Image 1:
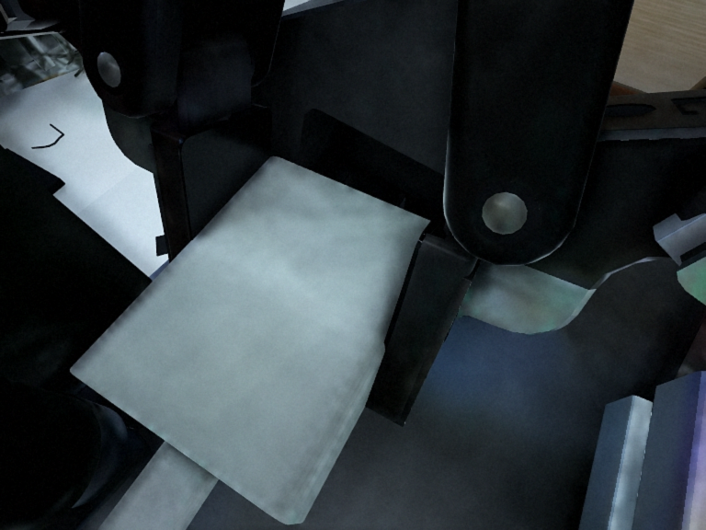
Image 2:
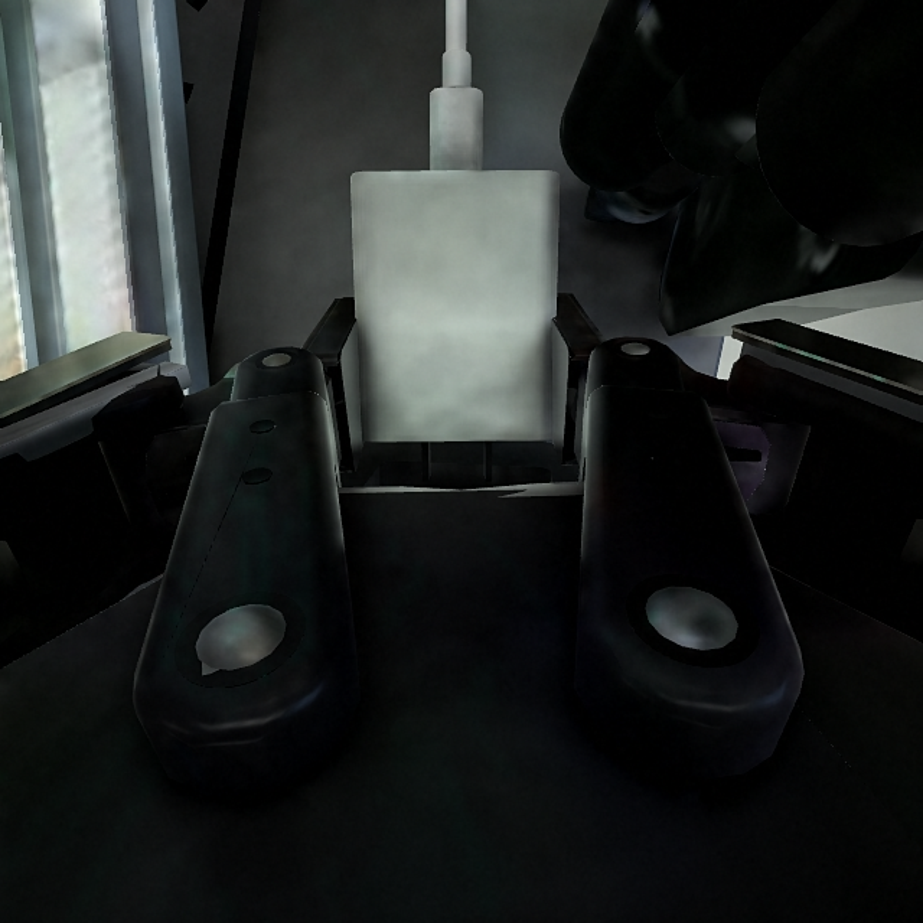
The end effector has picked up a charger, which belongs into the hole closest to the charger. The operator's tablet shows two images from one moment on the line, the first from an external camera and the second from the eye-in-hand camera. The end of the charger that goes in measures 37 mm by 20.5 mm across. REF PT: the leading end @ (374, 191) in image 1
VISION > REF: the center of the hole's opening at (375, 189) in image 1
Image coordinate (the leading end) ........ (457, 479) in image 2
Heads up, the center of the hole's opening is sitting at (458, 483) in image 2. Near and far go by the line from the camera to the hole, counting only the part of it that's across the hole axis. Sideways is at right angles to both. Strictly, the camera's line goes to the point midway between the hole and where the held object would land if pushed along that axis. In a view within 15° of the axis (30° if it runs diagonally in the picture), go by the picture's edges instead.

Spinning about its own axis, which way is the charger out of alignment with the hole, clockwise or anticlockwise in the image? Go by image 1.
It's out anticlockwise.
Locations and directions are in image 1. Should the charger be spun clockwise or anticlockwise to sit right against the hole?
clockwise
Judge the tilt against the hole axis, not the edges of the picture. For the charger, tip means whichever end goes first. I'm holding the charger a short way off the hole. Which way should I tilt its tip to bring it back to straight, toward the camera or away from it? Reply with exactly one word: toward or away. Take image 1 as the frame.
away
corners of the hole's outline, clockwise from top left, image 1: (305, 102), (480, 194), (436, 266), (294, 185)
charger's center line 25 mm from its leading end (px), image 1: (308, 284)
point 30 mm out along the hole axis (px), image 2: (457, 335)
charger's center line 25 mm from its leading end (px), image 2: (456, 354)
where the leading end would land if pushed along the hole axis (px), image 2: (457, 483)
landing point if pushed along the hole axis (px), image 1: (376, 189)
